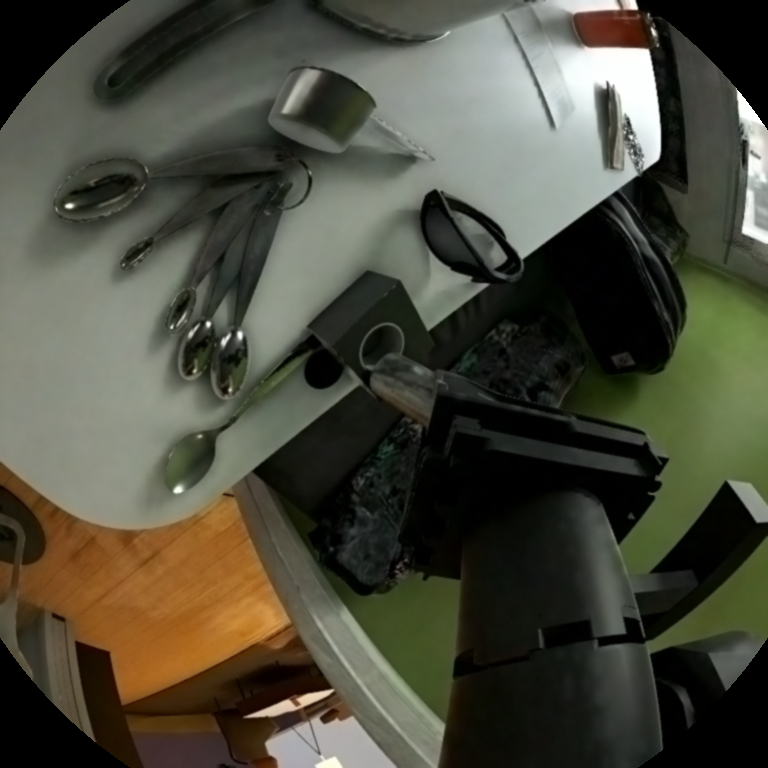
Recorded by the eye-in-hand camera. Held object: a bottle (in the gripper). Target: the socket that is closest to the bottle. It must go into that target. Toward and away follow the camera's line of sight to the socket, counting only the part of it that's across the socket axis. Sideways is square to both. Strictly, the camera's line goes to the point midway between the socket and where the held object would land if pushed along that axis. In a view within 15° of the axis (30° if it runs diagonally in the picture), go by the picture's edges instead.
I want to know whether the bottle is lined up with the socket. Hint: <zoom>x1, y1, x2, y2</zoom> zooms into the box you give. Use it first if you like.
<zoom>320, 290, 470, 440</zoom>
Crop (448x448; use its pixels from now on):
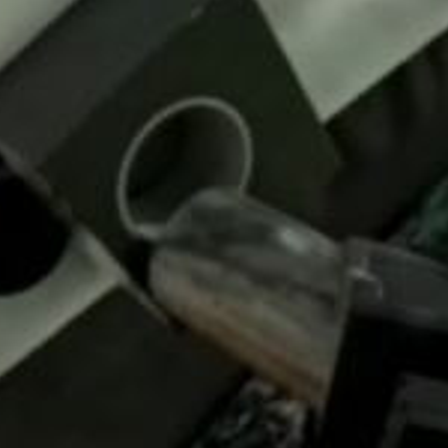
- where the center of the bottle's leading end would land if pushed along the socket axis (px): [196, 247]
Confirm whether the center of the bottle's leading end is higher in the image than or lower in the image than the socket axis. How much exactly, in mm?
12.3 mm lower
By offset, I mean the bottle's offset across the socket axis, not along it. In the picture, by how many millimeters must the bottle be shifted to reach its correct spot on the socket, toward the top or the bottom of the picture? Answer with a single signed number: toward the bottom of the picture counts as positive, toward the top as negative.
-12.3 mm
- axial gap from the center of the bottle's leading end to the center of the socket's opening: 2.6 mm
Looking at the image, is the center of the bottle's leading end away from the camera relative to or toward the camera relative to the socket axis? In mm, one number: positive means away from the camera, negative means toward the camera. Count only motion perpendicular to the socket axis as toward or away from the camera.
14.9
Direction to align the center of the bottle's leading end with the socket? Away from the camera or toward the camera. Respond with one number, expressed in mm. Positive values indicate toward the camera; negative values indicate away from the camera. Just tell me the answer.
14.9
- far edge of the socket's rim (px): [230, 205]
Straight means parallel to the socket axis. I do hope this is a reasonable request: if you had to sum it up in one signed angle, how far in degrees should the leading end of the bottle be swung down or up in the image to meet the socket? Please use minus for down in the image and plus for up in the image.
+3.5°
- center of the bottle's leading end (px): [203, 252]
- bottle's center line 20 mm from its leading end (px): [265, 288]
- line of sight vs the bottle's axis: 51.0°
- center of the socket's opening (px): [187, 175]
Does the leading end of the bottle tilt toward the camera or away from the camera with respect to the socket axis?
toward
